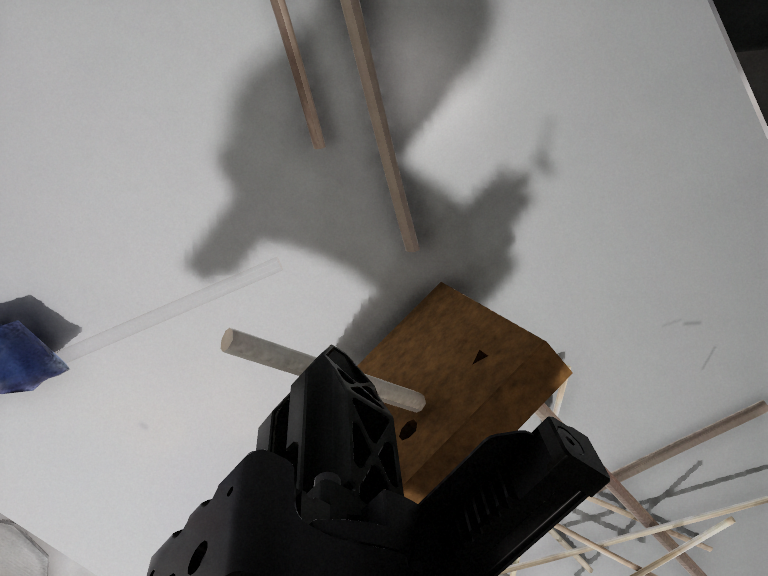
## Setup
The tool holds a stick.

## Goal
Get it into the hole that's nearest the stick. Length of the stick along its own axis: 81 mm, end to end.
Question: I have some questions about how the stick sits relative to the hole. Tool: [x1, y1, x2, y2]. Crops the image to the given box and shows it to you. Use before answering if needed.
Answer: [350, 330, 470, 450]
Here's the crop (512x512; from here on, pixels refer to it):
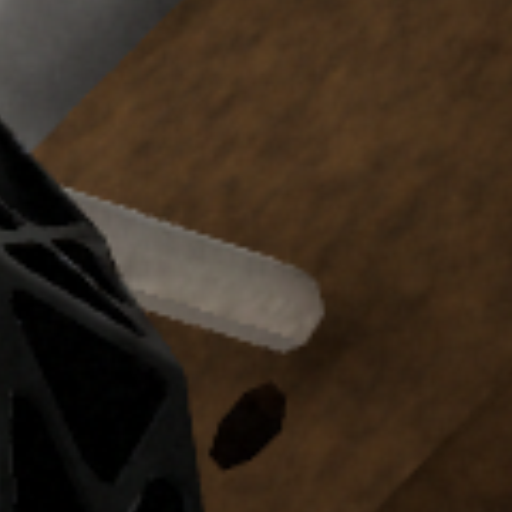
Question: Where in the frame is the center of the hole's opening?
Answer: (248,425)
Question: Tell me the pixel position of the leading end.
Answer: (292,310)
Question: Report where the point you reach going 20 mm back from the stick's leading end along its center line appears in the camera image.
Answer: (126,256)
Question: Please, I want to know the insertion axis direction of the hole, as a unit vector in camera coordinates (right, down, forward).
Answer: [0.63, 0.67, 0.39]
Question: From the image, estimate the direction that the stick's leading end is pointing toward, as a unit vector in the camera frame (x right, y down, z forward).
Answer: [0.69, 0.33, 0.65]
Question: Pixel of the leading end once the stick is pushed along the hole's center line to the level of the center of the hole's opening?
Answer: (306,324)
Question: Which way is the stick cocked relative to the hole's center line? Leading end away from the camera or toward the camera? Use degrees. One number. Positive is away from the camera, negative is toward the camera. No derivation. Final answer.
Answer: 18
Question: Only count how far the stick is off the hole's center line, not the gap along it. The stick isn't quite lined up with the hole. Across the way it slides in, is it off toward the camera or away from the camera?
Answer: away
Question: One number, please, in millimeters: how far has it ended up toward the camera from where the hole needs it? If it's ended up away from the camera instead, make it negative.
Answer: -4.0 mm
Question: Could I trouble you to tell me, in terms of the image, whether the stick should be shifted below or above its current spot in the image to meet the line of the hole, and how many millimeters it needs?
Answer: Below, 9.4 mm
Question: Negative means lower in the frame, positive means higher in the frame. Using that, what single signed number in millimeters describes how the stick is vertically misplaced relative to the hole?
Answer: +9.4 mm
